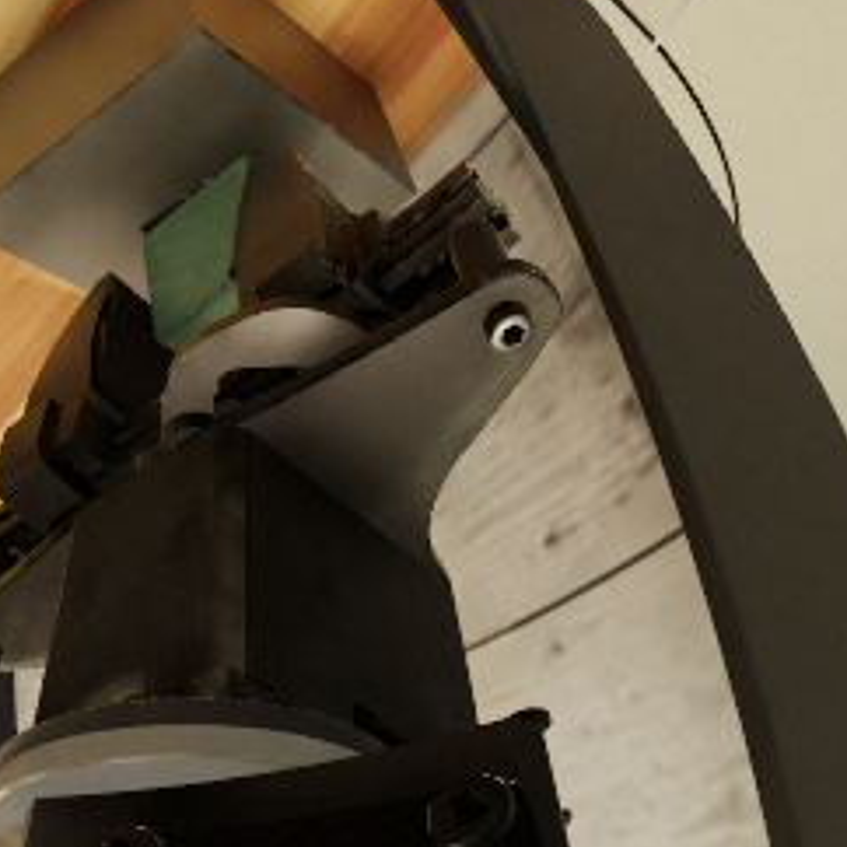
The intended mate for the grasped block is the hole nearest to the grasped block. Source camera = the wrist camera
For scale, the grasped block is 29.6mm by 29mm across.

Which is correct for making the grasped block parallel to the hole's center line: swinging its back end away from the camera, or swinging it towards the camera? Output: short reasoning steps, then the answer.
If it were straight, the grasped block would be seen about 52° from end-on
It's seen about 40° from end-on
Its back end leans 52 - 40 = 12° towards the camera, so its leading end points away from the camera
Answer: Away
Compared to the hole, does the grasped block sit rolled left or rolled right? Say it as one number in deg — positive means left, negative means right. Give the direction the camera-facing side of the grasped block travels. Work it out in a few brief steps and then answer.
Across its leading end, its midline runs from (186, 272) to (295, 185)
Matched to the hole, that would run from (187, 273) to (294, 184)
So it's rolled about 1° right
Answer: -1
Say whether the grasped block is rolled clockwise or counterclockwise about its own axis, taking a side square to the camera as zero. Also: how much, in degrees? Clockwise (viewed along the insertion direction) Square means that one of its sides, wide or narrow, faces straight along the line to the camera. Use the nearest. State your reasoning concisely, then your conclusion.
Across its leading end, its midline runs from (186, 272) to (295, 185)
Square to the camera, that would run from (169, 250) to (310, 209)
So it's rolled about 29° counterclockwise
Answer: Counterclockwise, 29°
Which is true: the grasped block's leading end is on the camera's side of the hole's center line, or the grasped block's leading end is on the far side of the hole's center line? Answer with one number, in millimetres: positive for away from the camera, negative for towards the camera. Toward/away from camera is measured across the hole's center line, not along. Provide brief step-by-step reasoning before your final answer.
Leading end at (240, 230), hole at (241, 219)
Gap along the axis ≈ 6.3 mm
Pushed straight in, it lands at (234, 206)
Its miss has a component of 14.2 px towards the camera
Scale that way ≈ 3.0 px/mm
Offset = 14.2 / 3.0 = 4.7 mm
Answer: -4.7
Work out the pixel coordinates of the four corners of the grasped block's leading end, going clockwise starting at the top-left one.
(137, 237), (248, 145), (338, 221), (232, 304)
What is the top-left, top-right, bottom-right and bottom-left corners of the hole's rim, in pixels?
(137, 229), (251, 146), (342, 208), (232, 281)
